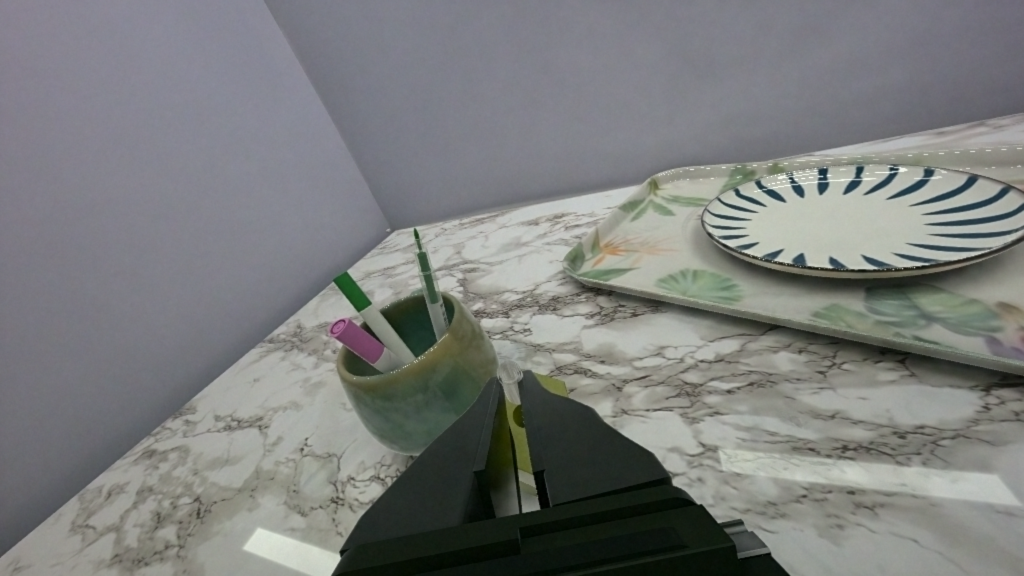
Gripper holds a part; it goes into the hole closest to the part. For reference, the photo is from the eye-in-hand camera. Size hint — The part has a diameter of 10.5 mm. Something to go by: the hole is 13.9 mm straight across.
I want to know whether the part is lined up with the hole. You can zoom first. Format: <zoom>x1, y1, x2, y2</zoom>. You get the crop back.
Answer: <zoom>460, 310, 610, 460</zoom>
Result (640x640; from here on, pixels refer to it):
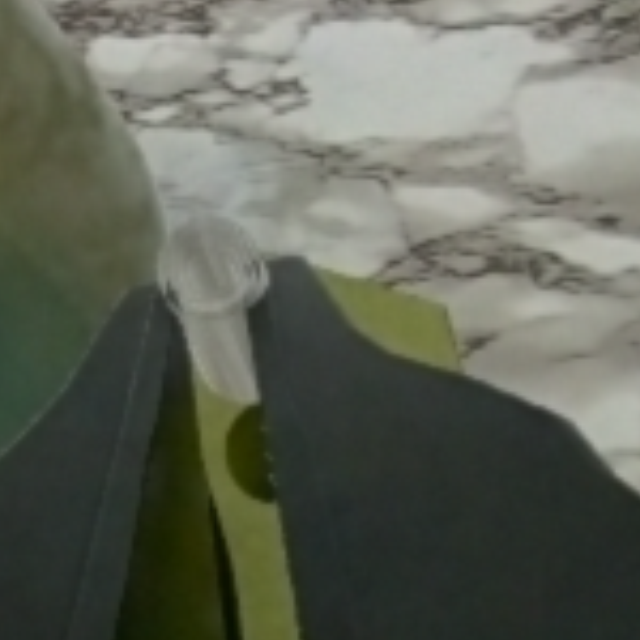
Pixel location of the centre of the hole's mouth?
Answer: (277, 448)
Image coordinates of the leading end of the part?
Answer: (245, 353)
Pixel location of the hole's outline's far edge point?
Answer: (261, 398)
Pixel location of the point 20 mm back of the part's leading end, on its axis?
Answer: (229, 316)
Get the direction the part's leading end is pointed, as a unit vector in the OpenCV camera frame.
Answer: [0.09, 0.47, 0.88]
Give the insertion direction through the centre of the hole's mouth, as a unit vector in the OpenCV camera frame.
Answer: [0.14, 0.65, 0.75]
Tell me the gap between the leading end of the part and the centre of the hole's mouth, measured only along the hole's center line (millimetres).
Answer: 33.8
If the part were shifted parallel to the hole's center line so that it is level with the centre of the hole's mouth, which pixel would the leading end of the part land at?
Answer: (279, 462)
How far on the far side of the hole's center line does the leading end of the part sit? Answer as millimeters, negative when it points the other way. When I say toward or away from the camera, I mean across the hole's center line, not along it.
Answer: -1.7
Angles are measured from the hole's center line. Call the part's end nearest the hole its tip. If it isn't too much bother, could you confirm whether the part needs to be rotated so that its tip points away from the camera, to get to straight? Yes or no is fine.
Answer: No
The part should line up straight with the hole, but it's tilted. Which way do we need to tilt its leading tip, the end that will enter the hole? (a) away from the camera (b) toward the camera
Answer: b
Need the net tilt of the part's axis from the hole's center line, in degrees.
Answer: 13
